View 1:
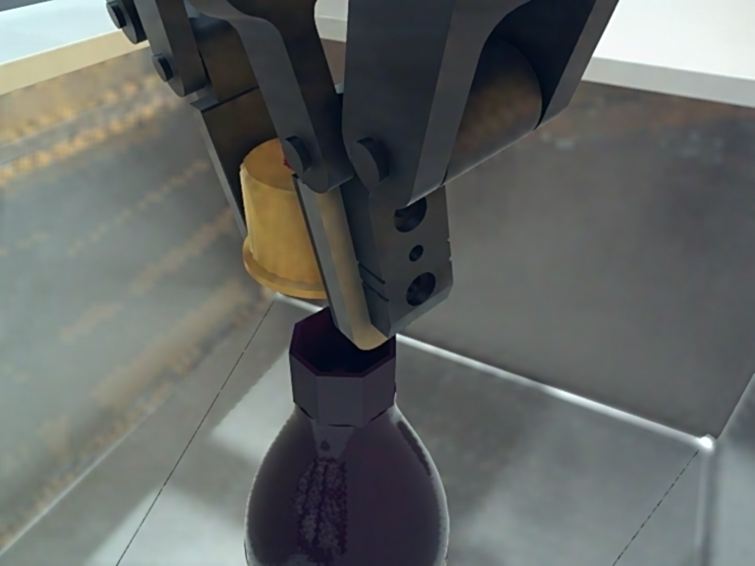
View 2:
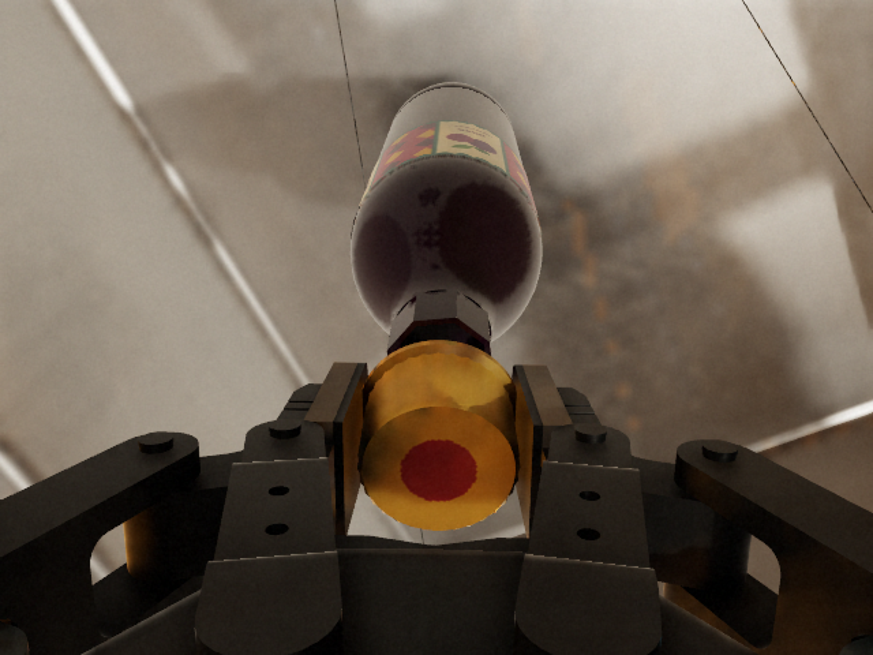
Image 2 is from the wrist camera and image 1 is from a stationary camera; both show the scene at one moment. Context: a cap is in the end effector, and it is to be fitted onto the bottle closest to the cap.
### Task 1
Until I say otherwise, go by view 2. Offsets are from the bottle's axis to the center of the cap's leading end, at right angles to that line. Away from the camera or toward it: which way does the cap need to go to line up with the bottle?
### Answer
away
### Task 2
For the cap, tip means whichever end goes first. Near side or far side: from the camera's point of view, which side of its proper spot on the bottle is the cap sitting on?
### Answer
Near side
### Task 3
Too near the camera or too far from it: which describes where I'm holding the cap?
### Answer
Too near the camera.
